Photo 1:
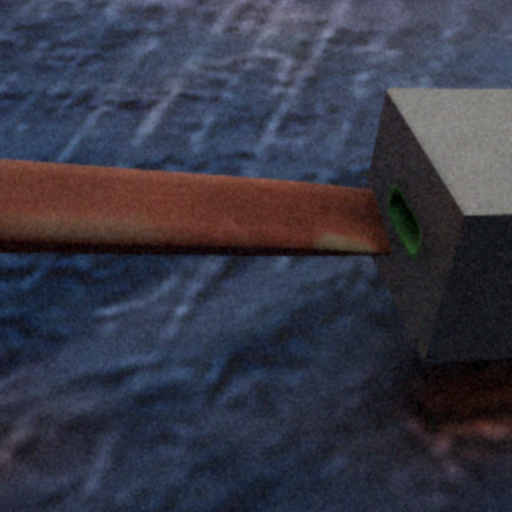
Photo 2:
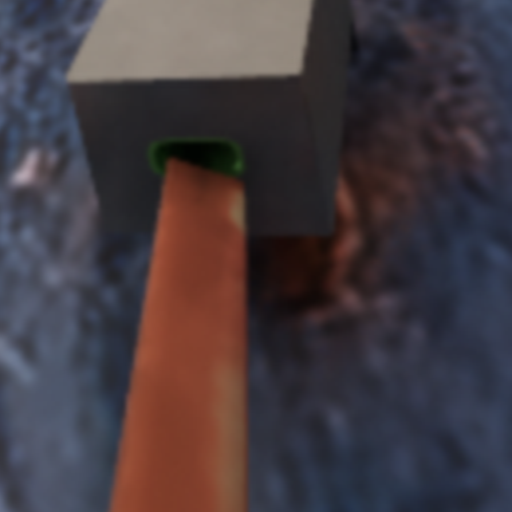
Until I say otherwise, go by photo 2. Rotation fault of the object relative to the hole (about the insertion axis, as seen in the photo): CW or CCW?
CW

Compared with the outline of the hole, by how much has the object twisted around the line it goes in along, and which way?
Clockwise, 25.3°.

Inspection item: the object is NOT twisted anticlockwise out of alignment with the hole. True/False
True

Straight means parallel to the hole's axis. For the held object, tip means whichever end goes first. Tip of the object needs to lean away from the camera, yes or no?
No

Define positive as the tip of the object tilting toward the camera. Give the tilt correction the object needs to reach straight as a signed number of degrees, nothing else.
15.4

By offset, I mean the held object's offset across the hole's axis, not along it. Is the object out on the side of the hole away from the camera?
No

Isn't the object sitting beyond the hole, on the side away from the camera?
No

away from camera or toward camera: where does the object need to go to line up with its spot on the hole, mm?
away from camera, 3.0 mm

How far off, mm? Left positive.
-1.8 mm

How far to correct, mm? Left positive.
1.8 mm

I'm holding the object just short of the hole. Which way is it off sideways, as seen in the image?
Right.

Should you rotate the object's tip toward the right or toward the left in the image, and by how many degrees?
Toward the right, 4.6°
